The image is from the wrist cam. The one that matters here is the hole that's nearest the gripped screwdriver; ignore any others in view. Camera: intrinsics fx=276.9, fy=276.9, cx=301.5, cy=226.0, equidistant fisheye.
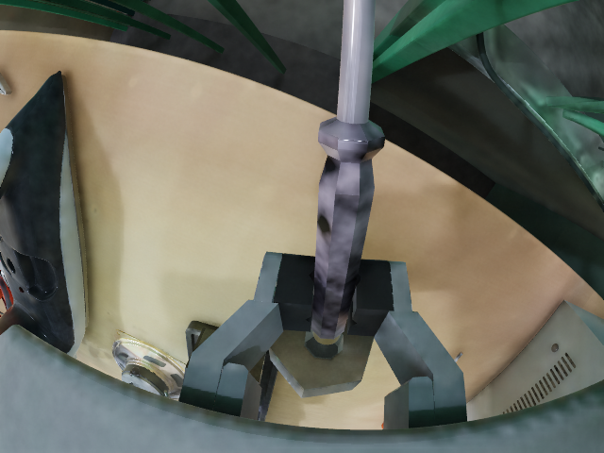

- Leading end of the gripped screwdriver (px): (326, 333)
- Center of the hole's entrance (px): (324, 340)
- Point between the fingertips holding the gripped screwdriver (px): (334, 265)
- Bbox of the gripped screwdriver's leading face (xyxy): [312, 322, 340, 345]
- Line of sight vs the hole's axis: 23°
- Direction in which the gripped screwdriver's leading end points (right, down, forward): [0.00, 0.78, 0.63]
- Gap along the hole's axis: 8.7 mm
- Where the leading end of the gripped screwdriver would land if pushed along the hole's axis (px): (323, 342)
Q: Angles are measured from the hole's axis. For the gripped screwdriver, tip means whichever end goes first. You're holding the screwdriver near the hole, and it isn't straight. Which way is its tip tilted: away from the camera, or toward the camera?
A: toward
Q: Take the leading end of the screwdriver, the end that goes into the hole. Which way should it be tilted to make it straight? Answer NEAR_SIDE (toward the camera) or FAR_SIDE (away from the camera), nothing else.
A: FAR_SIDE
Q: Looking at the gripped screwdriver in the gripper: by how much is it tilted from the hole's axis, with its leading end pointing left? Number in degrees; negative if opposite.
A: -4
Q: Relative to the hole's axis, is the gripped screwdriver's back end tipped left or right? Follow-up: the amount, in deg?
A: Left, 4°
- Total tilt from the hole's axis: 6°
